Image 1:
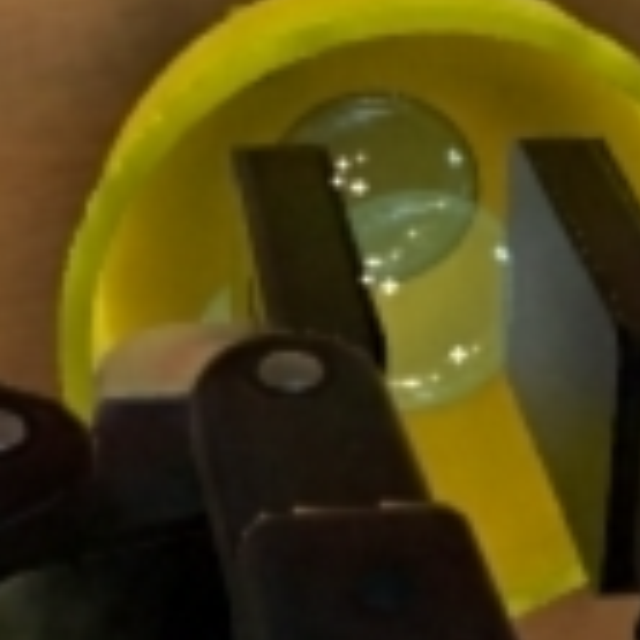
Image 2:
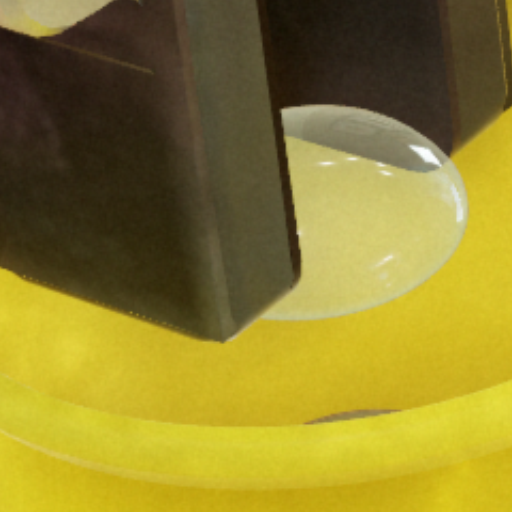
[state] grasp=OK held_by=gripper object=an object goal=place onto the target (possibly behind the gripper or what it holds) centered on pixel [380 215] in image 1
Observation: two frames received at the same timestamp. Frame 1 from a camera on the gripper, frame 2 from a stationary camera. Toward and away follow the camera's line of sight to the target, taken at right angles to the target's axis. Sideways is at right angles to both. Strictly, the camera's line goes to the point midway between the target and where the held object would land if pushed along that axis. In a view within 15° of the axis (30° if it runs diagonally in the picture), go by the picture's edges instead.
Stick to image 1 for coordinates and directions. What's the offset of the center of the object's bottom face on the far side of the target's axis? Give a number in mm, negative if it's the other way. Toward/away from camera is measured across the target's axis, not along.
-0.1
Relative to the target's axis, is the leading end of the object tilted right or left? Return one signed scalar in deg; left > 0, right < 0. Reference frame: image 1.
1
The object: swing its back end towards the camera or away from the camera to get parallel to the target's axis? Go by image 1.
towards
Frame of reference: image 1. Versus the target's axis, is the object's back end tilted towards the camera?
no
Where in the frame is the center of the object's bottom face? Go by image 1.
[406, 287]
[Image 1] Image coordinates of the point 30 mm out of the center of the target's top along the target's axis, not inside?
[428, 365]
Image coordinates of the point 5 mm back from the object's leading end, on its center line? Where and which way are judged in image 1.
[416, 316]
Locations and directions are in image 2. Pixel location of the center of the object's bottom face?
[313, 250]
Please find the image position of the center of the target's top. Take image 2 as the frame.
[346, 450]
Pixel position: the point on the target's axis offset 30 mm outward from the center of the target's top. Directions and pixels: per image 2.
[283, 68]
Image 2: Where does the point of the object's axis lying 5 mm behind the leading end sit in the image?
[307, 186]
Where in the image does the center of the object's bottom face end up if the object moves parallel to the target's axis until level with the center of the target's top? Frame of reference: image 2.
[346, 449]
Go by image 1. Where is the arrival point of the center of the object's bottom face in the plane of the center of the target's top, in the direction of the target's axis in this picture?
[381, 214]
